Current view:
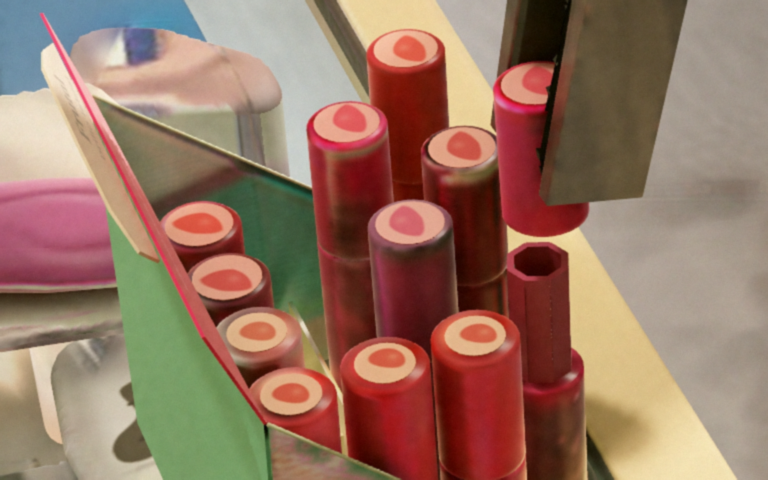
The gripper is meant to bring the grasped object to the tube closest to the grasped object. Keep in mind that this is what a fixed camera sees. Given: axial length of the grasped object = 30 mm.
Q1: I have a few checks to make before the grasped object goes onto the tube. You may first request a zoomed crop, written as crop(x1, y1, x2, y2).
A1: crop(400, 60, 690, 350)
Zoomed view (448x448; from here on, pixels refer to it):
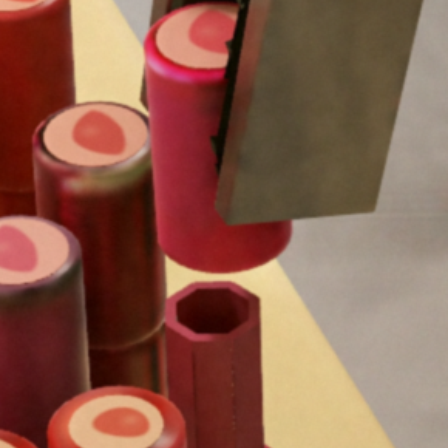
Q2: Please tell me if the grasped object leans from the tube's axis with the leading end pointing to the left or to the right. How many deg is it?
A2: Right, 1 degree
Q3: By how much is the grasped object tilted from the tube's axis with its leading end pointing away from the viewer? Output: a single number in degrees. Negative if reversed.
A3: -1
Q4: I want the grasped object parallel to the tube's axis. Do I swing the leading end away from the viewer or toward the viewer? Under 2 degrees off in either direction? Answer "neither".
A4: neither
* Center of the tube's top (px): x=212, y=310
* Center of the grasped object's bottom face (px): x=225, y=235
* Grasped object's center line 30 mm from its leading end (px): x=212, y=37
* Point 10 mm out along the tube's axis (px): x=209, y=248
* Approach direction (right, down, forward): [0.06, 0.78, 0.62]
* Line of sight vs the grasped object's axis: 54 degrees
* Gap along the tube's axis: 11.5 mm
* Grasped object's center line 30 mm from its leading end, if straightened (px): x=217, y=40
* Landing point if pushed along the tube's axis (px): x=227, y=306
